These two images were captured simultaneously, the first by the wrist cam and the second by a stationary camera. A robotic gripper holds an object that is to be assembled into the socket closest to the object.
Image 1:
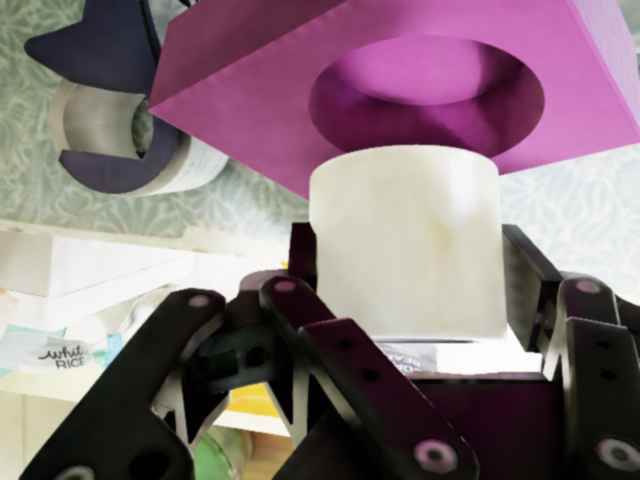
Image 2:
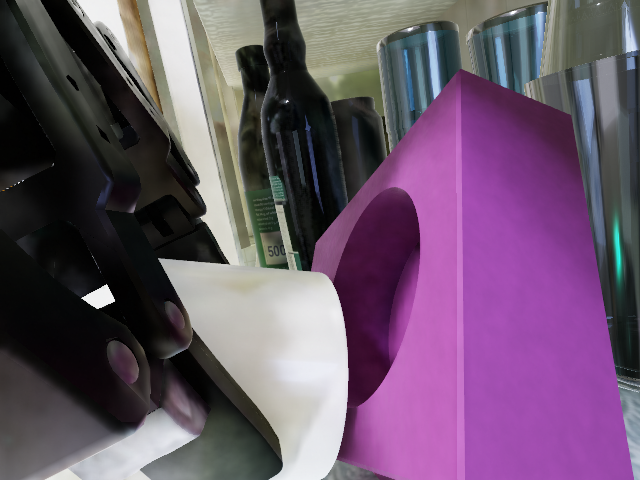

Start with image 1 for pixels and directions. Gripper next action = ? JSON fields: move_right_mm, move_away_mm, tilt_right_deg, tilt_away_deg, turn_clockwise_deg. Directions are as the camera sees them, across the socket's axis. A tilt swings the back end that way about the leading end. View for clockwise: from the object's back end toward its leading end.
{"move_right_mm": 4.7, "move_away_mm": -27.2, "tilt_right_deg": -4, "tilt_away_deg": -9, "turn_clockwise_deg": 0}
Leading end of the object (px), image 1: x=401, y=177
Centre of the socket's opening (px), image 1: x=421, y=115
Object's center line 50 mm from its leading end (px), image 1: x=405, y=340
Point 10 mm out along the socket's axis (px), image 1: x=420, y=148
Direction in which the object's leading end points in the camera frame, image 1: [0.01, -0.98, 0.21]
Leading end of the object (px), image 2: x=316, y=368
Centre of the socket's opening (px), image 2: x=362, y=291
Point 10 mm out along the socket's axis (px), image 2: x=329, y=282
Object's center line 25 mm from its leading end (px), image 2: x=230, y=366
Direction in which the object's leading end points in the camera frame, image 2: [0.96, 0.10, 0.27]
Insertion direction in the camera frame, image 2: [0.94, 0.26, 0.22]
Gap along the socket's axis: 4.5 mm
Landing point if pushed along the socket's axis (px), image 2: x=330, y=371
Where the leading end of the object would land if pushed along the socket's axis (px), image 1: x=402, y=164
